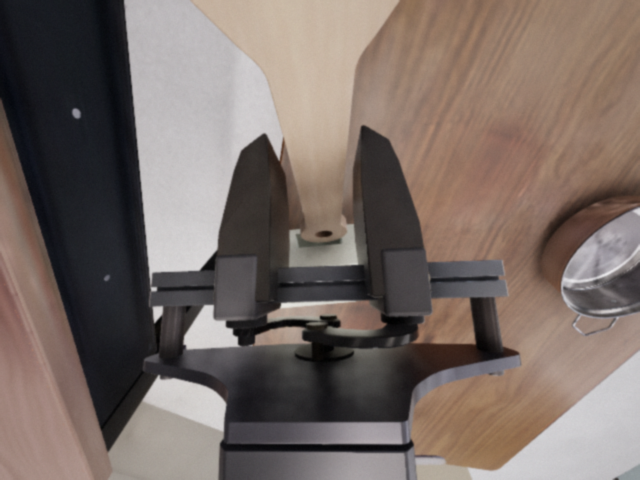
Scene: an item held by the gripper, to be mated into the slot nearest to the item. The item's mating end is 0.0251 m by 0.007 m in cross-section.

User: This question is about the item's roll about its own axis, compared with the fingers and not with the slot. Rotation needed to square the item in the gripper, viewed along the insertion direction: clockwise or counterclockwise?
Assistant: Clockwise
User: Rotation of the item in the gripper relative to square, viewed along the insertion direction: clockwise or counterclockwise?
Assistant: Counterclockwise
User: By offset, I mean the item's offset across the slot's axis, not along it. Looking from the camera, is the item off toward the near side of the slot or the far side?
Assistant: Near side
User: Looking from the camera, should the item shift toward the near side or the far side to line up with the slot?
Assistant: Far side
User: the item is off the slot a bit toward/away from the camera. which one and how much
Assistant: toward, 2.2 mm
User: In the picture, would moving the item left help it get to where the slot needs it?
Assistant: Yes
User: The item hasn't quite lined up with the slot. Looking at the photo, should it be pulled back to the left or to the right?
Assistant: It should be pulled back to the left.
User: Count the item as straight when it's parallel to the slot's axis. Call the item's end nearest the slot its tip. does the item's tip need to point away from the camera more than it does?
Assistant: no
